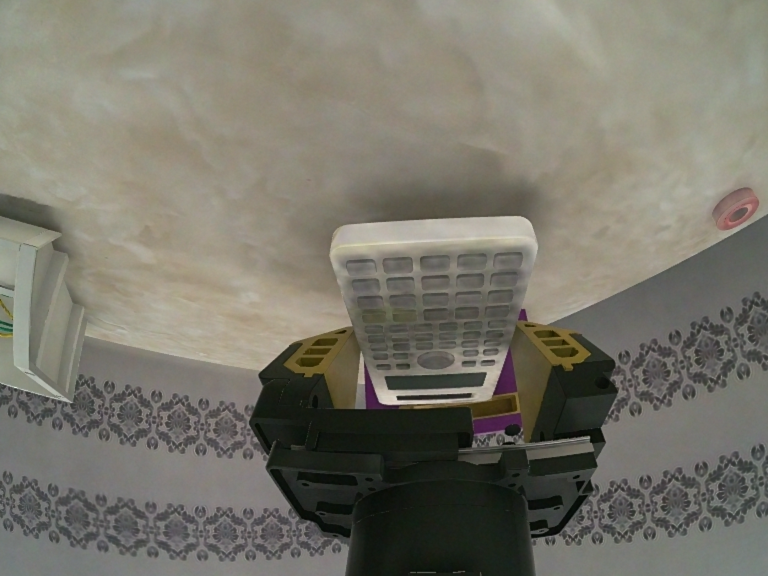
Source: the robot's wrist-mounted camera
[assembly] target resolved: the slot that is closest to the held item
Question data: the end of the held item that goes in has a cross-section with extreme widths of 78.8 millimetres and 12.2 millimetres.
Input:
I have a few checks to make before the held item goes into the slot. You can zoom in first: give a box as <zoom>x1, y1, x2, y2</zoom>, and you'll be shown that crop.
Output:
<zoom>350, 170, 620, 440</zoom>
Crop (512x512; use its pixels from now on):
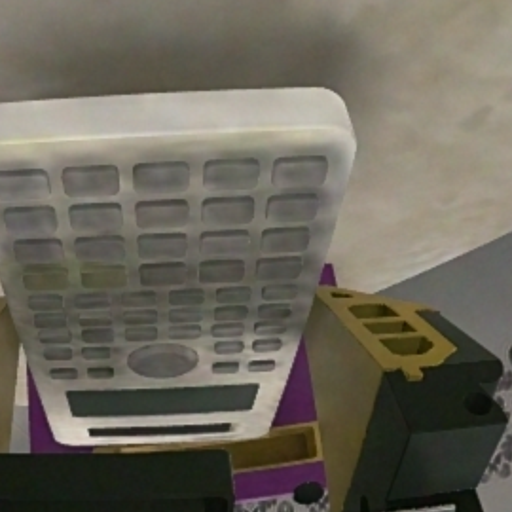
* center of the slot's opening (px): [216, 455]
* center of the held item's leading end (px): [161, 429]
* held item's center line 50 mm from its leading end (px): [161, 373]
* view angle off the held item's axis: 20°
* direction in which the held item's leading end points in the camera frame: [0.12, 0.60, 0.79]
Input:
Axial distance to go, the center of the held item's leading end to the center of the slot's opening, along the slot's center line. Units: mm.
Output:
Unclear from nearly end-on: probably 8 to 37 mm. A look from the side would help.
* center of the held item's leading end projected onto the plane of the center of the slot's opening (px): [161, 434]
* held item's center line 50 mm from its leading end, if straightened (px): [161, 401]
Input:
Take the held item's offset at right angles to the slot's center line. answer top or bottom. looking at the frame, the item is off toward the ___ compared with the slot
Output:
top
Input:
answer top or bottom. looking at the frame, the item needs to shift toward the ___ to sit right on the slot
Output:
bottom
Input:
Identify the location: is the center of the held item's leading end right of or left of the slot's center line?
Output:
left
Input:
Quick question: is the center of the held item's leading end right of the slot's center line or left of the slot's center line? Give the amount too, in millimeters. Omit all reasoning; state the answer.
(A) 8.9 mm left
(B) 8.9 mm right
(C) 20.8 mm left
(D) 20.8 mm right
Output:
C
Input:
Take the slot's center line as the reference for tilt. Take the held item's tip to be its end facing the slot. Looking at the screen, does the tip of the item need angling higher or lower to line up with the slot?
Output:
Higher
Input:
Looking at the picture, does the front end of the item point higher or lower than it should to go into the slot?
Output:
lower
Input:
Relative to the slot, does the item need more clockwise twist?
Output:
No.
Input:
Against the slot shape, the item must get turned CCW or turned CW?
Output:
CCW
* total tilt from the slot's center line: 11°
